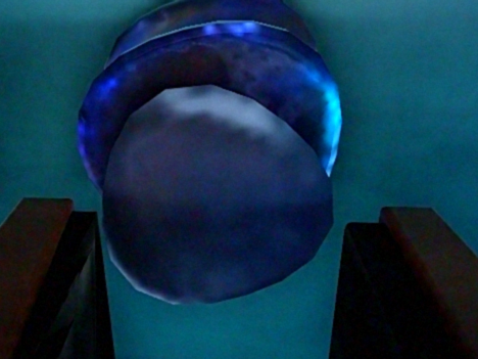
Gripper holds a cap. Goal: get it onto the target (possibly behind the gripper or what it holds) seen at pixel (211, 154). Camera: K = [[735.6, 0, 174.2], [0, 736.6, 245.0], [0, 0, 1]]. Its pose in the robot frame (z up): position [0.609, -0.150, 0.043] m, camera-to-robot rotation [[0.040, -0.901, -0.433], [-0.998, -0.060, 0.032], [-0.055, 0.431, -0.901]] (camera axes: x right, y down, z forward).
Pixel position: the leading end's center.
(211, 200)
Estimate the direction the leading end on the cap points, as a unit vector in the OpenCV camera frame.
[0.03, -0.43, 0.90]
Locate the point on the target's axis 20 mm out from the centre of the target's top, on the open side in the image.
(208, 254)
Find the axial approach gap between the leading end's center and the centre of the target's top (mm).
2.6
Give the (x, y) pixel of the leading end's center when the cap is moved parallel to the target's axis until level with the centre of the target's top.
(211, 189)
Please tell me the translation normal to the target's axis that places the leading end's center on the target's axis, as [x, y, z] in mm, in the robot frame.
[3.4, 0.2, 0.0]
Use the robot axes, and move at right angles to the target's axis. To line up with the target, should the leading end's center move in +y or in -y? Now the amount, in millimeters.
0.2 mm +y
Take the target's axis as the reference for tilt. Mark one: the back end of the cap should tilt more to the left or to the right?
left
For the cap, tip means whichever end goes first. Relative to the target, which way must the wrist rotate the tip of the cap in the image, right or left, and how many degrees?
Right, 2 degrees
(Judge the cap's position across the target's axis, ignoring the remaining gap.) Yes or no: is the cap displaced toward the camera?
No
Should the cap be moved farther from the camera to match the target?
No
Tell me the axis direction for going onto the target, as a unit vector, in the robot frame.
[0.00, 0.00, -1.00]
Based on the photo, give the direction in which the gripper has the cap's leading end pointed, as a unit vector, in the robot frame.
[-0.01, 0.03, -1.00]
